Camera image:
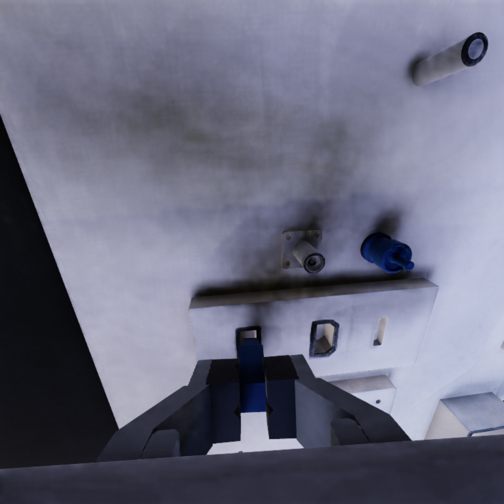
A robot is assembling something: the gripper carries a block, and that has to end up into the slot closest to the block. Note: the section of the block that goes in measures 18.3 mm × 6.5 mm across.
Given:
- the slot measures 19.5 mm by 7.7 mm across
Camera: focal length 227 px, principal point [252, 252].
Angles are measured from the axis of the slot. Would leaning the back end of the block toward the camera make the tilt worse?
Yes
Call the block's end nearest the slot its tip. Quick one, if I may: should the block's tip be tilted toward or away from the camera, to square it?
Toward
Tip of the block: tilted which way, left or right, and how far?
3° to the right
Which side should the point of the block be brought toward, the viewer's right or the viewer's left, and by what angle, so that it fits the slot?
The viewer's left, 3°
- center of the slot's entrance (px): [248, 347]
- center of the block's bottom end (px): [251, 358]
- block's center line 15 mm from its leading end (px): [251, 377]
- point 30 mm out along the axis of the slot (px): [257, 411]
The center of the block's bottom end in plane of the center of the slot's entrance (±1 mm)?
no
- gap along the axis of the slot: 7 mm
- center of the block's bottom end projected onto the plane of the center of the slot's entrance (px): [249, 346]
